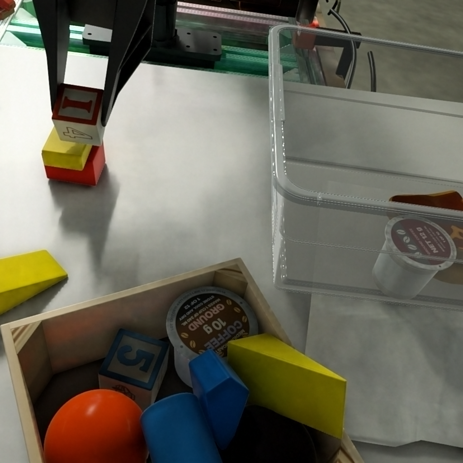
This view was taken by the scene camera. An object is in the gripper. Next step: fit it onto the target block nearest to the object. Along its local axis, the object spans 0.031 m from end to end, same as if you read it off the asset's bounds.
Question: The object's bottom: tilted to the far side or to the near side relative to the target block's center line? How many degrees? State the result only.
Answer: far side, 22 degrees
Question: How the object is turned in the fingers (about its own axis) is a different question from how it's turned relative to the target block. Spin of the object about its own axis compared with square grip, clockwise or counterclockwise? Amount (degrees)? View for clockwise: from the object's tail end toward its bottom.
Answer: clockwise, 1 degree
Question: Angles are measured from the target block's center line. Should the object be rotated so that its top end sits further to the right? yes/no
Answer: yes
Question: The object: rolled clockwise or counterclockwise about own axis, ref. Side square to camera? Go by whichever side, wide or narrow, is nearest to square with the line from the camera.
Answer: clockwise
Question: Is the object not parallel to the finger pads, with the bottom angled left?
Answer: no
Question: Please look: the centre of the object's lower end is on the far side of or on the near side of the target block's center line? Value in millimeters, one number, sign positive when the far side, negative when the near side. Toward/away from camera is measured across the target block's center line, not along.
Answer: -13
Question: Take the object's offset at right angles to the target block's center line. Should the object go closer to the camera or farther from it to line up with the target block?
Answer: Farther
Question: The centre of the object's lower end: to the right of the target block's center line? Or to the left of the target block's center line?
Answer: right
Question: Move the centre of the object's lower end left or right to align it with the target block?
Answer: left
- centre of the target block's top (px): (72, 128)
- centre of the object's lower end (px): (84, 126)
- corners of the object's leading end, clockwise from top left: (68, 106), (108, 112), (101, 147), (59, 141)
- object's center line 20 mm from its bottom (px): (80, 111)
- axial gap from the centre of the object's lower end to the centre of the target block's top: 11 mm
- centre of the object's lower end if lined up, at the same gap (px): (71, 116)
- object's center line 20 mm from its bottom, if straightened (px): (82, 103)
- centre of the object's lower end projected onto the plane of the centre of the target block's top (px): (85, 138)
